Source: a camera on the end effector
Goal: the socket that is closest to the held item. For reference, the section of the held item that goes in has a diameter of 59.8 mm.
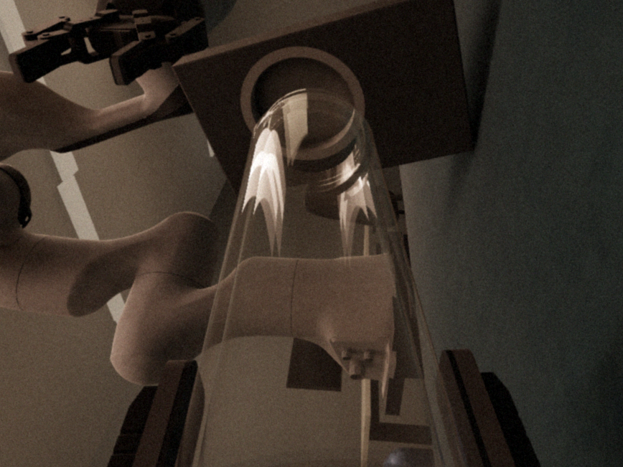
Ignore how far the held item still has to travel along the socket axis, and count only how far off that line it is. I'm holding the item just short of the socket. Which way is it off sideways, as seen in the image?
Right.
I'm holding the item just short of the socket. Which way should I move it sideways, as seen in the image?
Left.
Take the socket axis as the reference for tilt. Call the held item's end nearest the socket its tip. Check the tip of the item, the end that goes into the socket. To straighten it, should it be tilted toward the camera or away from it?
Toward the camera
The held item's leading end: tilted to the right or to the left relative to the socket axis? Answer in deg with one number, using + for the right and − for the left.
-6
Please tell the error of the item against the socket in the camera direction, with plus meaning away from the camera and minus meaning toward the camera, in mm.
+12.4 mm
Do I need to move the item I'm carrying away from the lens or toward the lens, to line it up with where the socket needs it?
I need to move it toward the lens.
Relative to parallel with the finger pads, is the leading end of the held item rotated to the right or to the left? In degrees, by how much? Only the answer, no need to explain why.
0 degrees
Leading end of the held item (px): (312, 134)
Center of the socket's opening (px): (302, 107)
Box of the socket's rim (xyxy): [250, 57, 354, 152]
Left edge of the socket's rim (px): (251, 94)
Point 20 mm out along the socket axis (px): (297, 123)
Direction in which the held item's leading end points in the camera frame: [-0.04, -0.49, 0.87]
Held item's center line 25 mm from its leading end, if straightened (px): (307, 156)
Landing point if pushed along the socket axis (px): (313, 129)
